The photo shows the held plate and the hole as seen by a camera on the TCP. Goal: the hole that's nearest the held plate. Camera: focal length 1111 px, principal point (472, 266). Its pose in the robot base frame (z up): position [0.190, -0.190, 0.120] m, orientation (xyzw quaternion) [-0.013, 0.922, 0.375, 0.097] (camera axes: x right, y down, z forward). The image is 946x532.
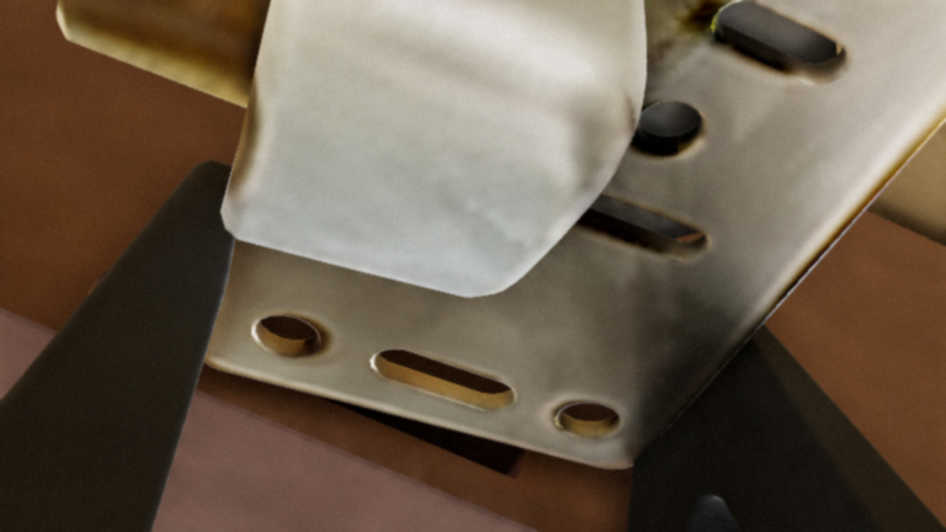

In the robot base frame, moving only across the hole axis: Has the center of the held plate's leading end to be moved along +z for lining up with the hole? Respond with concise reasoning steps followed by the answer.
Move right ≈ -9.1 mm, along [-0.91, 0.39, 0.12]
Move farther from the camera ≈ 2.1 mm, along [-0.11, 0.05, -0.99]
z: -9.1 × 0.12 + 2.1 × -0.99 = -3.2 mm
So: No
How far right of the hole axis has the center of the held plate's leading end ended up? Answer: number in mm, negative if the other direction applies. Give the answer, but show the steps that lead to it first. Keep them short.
Leading end at (410, 415), hole at (312, 375)
Gap along the axis ≈ 3.9 mm
Pushed straight in, it lands at (396, 439)
Its miss has a component of 103.6 px right
Scale that way ≈ 11.39 px/mm
Offset = 103.6 / 11.39 = 9.1 mm
So: 9.1
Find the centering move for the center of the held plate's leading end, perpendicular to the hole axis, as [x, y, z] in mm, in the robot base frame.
[8.1, -3.5, -3.2]
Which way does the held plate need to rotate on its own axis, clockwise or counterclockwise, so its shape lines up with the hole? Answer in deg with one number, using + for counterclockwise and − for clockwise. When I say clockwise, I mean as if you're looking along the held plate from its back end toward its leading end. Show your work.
Across its leading end, its midline runs from (200, 357) to (604, 469)
Matched to the hole, that would run from (211, 331) to (601, 496)
So it's rolled about 9° counterclockwise
So: -9
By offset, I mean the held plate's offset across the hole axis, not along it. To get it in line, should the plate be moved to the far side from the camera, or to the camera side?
To the far side from the camera, 2.1 mm.
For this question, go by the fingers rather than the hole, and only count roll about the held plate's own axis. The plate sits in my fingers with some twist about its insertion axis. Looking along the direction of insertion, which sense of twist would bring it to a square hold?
Counterclockwise
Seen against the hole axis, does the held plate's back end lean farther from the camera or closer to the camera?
Closer
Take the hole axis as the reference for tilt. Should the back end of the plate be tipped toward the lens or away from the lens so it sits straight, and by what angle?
Away from the lens, 2°
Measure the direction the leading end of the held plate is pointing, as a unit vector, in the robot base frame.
[0.40, 0.92, -0.04]
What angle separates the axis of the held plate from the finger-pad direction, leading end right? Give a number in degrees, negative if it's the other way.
1
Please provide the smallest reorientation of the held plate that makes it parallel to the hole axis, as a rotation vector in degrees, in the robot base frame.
[2, -1, 0]
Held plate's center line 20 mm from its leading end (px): (492, 277)
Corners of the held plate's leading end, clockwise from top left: (203, 349), (604, 460), (604, 477), (197, 365)
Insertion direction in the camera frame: [-0.34, 0.62, 0.70]
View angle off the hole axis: 37°
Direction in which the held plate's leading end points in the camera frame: [-0.34, 0.59, 0.73]
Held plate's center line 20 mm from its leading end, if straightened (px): (494, 269)
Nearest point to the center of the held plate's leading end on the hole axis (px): (323, 350)
